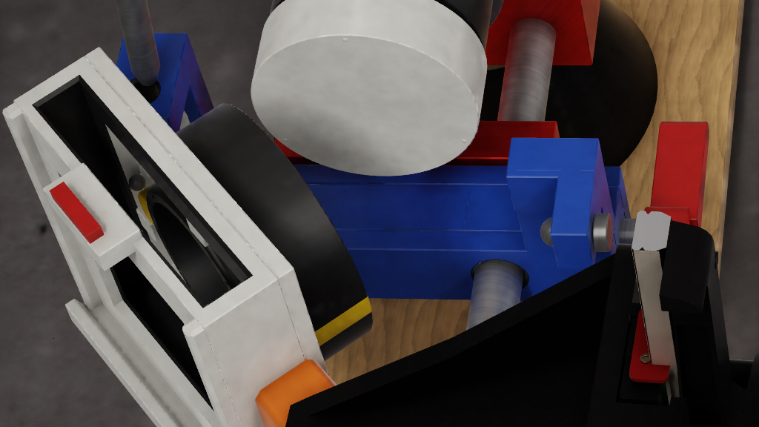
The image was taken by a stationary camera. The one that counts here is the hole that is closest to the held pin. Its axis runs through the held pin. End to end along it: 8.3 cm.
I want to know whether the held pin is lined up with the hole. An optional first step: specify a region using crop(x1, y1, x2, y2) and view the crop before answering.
crop(70, 0, 200, 130)
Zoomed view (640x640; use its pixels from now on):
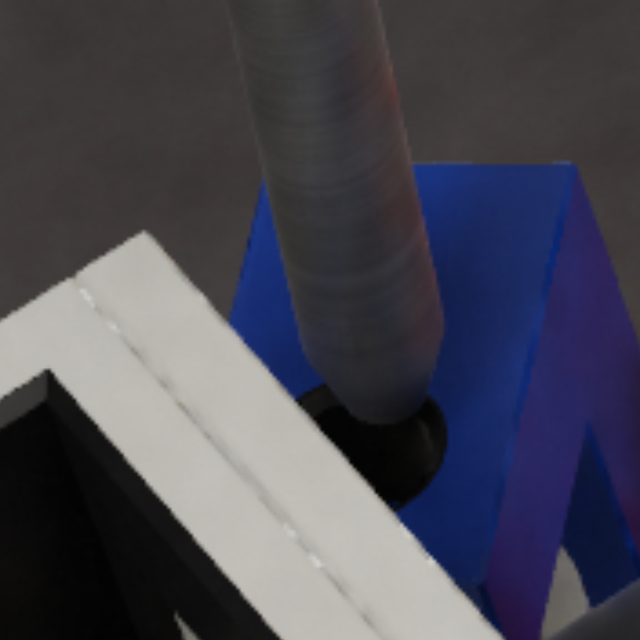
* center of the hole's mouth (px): (353, 451)
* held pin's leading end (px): (386, 394)
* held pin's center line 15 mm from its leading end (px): (344, 199)
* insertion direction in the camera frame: [0.17, 0.59, 0.79]
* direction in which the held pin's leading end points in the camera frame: [0.07, 0.58, 0.81]
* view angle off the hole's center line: 41°
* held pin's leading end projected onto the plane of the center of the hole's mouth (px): (390, 406)
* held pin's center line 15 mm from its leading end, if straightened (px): (313, 197)

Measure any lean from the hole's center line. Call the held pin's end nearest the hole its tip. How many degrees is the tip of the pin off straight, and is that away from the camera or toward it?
3°, away from the camera

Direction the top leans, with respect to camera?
Toward the camera.

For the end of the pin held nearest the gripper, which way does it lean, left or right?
right

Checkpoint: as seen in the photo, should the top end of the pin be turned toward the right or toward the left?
left

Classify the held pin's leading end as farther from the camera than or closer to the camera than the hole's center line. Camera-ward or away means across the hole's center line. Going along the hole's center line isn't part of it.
farther

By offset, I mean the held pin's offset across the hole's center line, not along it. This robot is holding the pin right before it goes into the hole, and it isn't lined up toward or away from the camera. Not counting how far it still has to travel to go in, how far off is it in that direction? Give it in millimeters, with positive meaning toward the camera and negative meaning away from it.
-2 mm
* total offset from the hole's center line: 3 mm
